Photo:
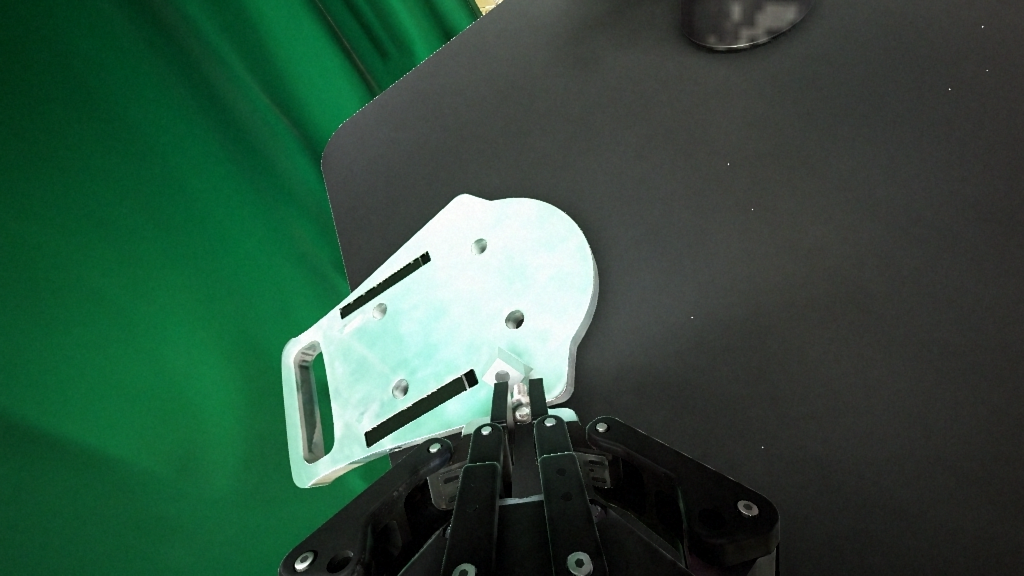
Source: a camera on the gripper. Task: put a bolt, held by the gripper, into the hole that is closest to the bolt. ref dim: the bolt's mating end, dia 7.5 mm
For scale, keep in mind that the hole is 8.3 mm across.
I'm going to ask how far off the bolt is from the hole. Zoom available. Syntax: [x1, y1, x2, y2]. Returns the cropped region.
[470, 340, 570, 440]
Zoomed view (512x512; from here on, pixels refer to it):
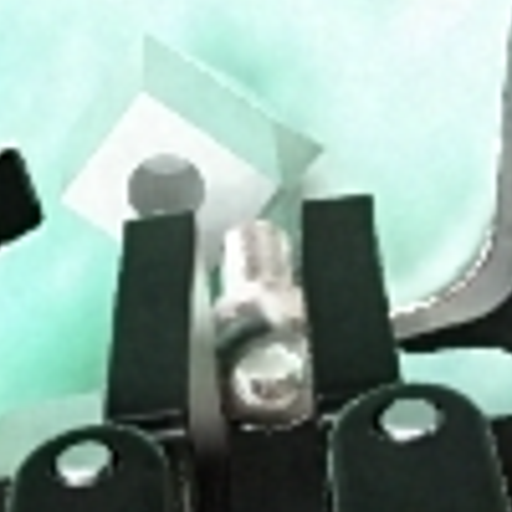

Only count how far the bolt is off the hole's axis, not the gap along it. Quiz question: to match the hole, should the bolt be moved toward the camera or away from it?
Toward it

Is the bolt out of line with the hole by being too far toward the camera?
No

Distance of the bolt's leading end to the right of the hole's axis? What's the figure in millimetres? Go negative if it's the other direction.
9.1

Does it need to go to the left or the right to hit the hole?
left

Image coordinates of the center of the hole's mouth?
(166, 190)

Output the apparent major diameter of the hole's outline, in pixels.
79

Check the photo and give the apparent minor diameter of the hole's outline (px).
74

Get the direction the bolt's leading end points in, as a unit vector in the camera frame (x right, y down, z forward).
[-0.03, -0.21, 0.98]

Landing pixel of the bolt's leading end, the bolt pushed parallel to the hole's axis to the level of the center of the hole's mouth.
(256, 250)

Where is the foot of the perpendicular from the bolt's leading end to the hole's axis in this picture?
(166, 193)
